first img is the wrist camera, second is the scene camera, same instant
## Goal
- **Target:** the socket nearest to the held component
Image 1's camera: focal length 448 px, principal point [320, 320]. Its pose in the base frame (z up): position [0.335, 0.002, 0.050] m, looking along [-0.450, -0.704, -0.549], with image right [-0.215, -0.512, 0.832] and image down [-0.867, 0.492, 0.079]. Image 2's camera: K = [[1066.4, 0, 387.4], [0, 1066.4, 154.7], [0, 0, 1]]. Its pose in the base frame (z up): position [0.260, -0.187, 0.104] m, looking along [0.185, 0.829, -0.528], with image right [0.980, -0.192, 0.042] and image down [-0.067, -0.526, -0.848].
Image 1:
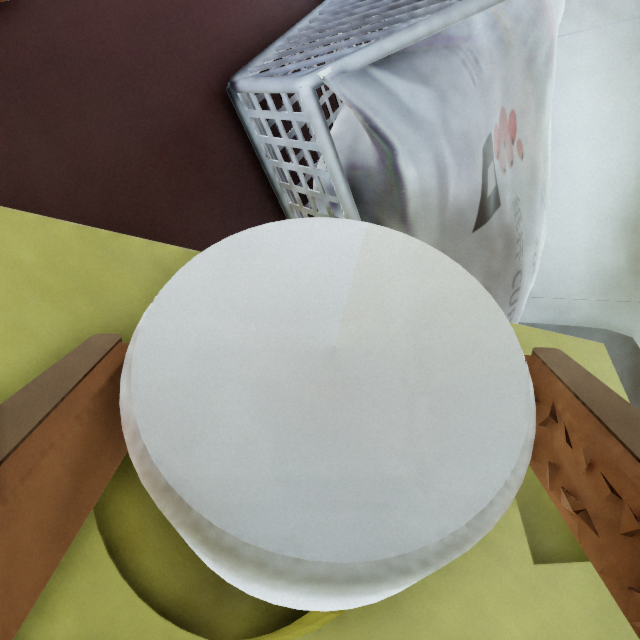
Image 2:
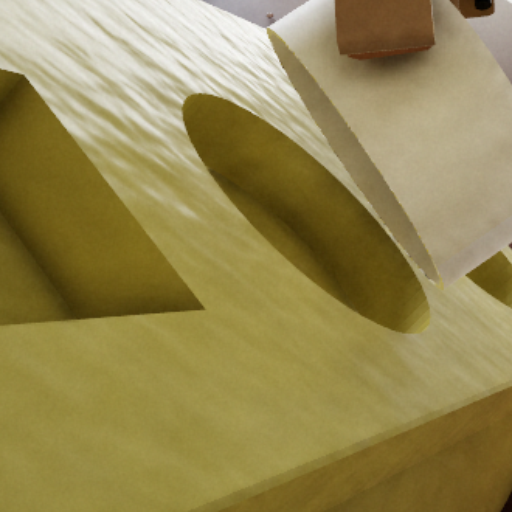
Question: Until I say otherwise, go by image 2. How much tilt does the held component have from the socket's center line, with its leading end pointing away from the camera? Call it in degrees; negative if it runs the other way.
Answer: -17
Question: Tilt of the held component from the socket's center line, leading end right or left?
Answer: Left
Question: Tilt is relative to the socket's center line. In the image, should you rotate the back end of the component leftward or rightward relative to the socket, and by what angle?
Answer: Leftward, 12°
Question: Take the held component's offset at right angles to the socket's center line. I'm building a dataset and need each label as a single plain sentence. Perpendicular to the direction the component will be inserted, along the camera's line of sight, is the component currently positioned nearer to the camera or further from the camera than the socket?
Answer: It is positioned nearer to the camera.
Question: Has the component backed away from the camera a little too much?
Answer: No
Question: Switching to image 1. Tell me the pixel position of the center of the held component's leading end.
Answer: [321, 424]
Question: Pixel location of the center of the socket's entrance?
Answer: [267, 450]
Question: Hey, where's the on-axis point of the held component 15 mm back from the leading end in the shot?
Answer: [328, 378]
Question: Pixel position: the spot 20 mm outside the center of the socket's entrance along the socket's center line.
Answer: [312, 412]
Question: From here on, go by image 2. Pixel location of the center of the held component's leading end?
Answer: [353, 160]
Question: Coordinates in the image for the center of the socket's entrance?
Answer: [311, 208]
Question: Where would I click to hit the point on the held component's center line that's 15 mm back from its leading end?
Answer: [428, 110]
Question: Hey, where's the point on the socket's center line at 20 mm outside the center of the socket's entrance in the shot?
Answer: [391, 126]
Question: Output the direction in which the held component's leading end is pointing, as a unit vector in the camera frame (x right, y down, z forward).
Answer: [-0.82, 0.56, -0.11]
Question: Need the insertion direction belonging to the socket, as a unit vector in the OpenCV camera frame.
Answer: [-0.68, 0.70, 0.19]
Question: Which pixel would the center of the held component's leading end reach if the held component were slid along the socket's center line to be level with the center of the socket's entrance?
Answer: [303, 212]
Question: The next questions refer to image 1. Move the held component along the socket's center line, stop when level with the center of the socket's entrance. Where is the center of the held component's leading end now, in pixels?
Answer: [293, 445]
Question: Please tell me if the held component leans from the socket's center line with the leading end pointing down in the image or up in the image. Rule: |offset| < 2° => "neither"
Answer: Down
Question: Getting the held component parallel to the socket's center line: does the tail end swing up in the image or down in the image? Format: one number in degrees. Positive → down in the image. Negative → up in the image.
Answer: +4
